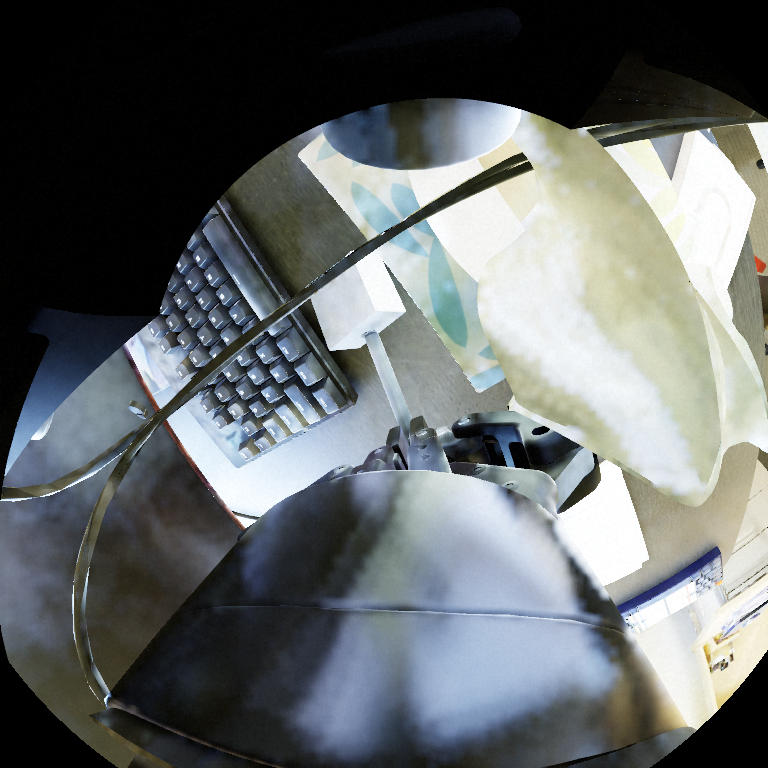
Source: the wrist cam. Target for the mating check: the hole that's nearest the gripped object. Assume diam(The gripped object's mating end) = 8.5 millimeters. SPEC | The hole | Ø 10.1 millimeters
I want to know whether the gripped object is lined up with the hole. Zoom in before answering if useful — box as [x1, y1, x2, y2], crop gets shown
[310, 290, 410, 390]
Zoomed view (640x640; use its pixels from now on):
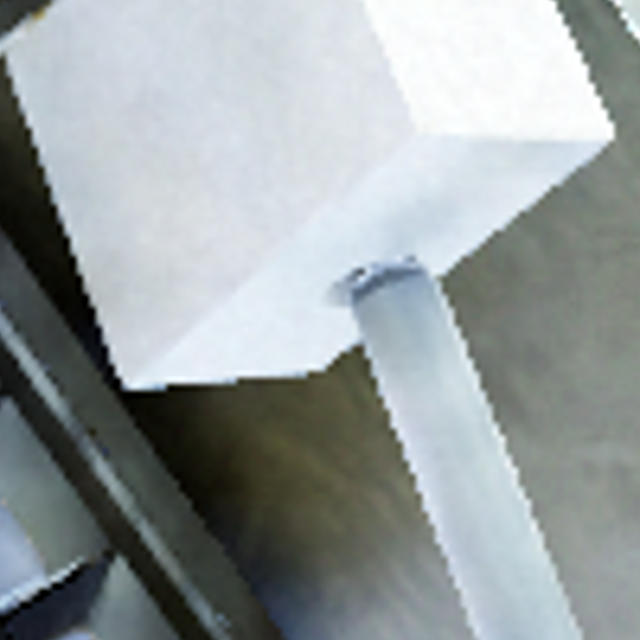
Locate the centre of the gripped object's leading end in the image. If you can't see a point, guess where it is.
x=381, y=263
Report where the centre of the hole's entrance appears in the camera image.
x=369, y=282
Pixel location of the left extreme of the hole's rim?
x=321, y=302
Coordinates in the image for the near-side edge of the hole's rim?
x=362, y=266
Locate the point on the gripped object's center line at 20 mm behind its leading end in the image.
x=458, y=458
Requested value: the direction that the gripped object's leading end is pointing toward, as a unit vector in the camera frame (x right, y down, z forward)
[-0.36, -0.92, 0.17]
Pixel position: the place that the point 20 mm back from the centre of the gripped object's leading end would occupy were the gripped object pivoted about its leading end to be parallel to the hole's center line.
x=460, y=456
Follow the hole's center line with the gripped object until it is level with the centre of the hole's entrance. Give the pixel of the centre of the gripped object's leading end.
x=374, y=246
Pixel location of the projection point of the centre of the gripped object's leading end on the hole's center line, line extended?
x=376, y=299
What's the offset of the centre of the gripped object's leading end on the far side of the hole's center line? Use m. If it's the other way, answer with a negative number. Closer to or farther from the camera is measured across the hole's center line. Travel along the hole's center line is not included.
-0.0090
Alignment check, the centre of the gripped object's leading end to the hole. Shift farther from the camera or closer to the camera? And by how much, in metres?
0.0090 m farther
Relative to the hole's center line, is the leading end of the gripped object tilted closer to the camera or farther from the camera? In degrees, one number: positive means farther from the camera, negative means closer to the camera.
-0.3
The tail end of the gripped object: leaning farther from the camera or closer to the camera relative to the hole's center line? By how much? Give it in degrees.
0.3 deg farther
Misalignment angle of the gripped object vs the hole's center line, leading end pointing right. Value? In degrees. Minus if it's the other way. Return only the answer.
0.8
